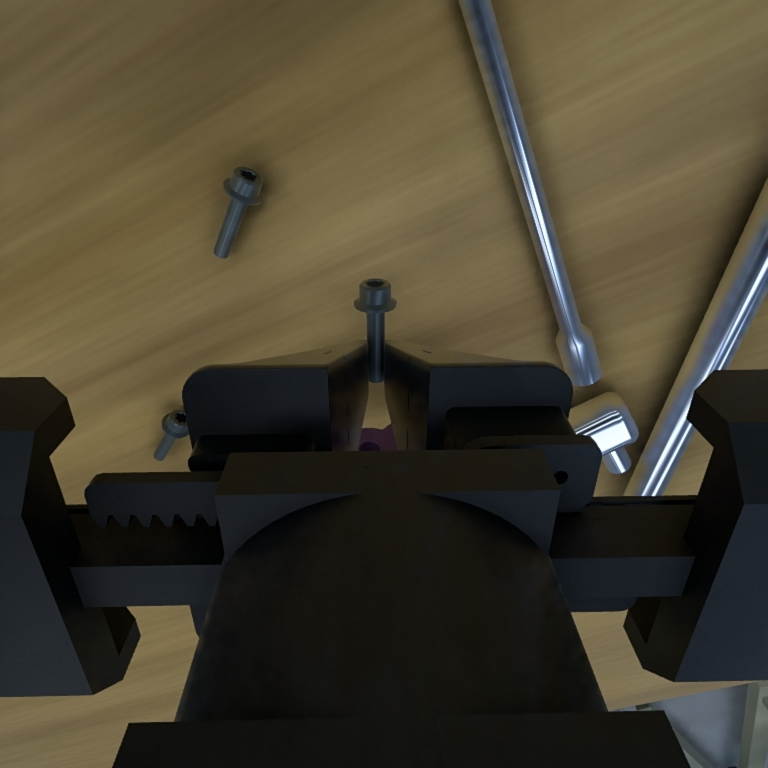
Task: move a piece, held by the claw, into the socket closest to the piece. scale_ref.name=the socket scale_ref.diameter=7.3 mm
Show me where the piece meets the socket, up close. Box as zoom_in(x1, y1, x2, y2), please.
zoom_in(250, 270, 500, 520)
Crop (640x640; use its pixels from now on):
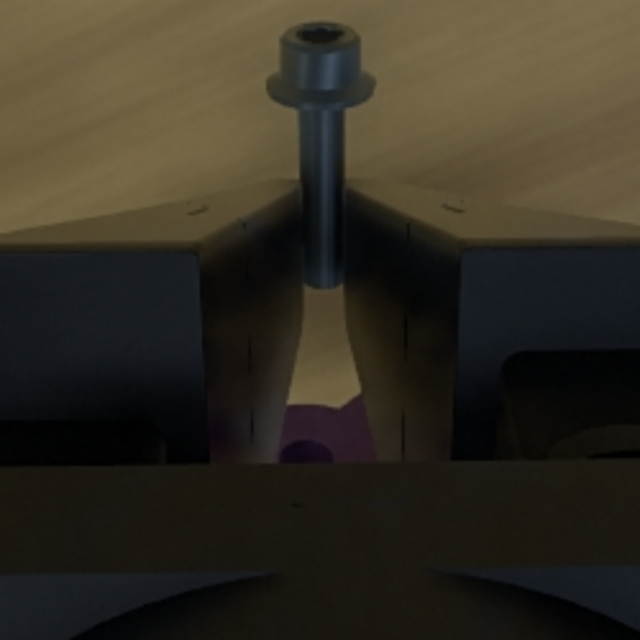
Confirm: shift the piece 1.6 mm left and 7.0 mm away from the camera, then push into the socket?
No. That move goes the wrong way. Swing the piece's rear end 2 degrees right and 6 degrees towards the camera, pivoting on its leading end. Shift the piece 1.6 mm left and 7.0 mm towards the camera. Then push it straight in.
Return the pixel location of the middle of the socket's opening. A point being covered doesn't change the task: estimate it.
[306, 458]
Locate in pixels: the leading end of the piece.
[323, 279]
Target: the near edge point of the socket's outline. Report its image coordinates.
[305, 478]
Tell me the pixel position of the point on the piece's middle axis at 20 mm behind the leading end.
[321, 136]
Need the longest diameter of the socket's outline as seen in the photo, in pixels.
55
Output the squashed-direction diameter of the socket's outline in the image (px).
38
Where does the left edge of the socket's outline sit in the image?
[278, 458]
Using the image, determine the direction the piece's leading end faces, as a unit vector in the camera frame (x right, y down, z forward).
[0.01, 0.86, 0.51]
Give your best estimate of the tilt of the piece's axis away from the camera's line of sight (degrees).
60
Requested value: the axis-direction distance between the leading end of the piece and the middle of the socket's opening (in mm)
25.1
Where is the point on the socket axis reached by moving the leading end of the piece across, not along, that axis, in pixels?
[310, 312]
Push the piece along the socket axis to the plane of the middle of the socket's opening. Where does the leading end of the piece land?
[318, 424]
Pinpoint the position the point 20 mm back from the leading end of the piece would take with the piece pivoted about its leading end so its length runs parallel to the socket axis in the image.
[328, 145]
